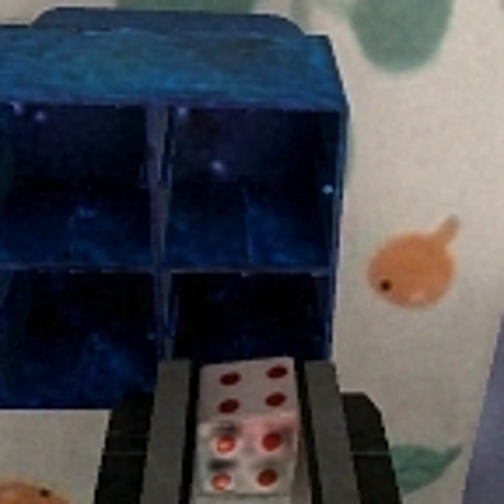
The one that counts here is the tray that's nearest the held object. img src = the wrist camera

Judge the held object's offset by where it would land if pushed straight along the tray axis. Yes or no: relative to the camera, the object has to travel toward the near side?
Yes
